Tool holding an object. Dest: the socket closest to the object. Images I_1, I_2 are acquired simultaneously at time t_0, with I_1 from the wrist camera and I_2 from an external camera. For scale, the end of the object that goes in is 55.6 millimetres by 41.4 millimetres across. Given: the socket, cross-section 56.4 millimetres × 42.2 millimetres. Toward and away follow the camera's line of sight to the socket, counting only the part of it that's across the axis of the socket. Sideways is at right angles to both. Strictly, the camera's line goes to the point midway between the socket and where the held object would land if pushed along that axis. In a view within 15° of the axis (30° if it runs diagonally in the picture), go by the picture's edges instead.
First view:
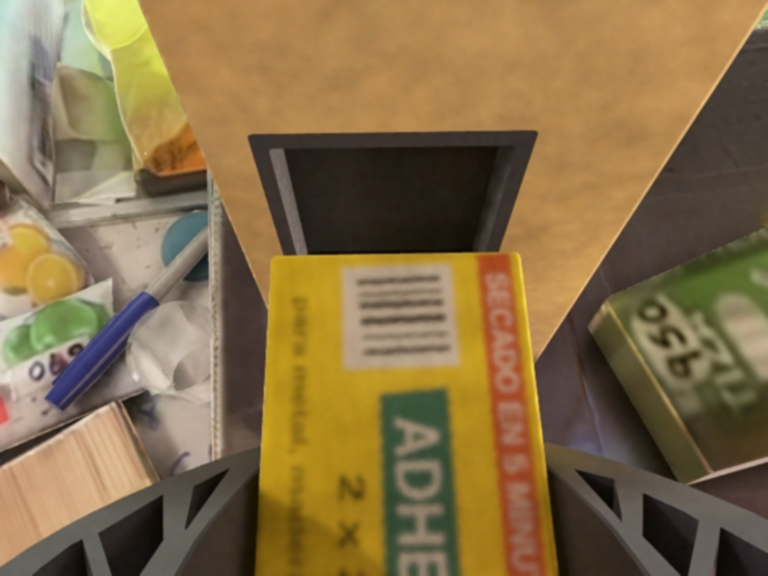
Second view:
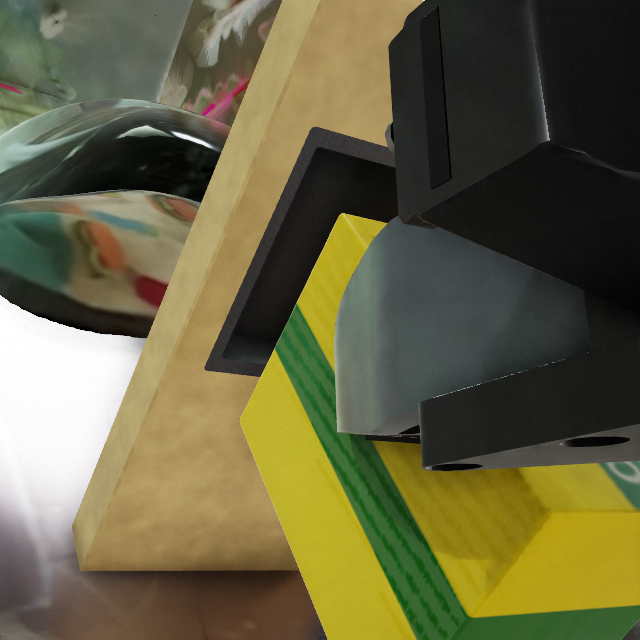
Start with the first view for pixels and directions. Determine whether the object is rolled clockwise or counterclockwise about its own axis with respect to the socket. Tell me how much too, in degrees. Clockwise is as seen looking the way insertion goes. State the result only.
0 deg
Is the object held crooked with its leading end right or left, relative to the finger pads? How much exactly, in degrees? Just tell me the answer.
1 deg left
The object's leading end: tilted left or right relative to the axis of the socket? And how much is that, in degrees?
2 deg left
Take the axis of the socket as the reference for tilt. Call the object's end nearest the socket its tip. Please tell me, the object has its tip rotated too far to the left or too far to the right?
Too far to the left.
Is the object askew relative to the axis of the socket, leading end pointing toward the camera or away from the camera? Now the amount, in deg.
1 deg toward
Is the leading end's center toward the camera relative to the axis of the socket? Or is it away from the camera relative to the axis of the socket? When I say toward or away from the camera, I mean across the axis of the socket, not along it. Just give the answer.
away
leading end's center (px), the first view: x=393, y=312
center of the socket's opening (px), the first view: x=391, y=230
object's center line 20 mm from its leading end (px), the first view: x=398, y=408
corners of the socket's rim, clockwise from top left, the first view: x=268, y=148, x=516, y=145, x=475, y=286, x=305, y=288
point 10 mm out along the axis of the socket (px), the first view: x=392, y=273
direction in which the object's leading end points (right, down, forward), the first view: [-0.04, -0.91, 0.41]
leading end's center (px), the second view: x=365, y=333
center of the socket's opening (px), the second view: x=346, y=274
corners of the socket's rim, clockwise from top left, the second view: x=317, y=145, x=474, y=189, x=369, y=377, x=220, y=358
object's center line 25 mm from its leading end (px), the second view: x=414, y=410
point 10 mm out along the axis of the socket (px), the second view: x=362, y=299
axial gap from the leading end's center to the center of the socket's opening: 17 mm
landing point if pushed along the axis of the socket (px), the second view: x=338, y=290
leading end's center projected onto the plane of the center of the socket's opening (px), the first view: x=392, y=240
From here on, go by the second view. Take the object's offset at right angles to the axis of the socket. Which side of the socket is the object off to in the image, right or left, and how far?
Left, 3 mm
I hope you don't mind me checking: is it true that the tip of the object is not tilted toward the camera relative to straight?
No
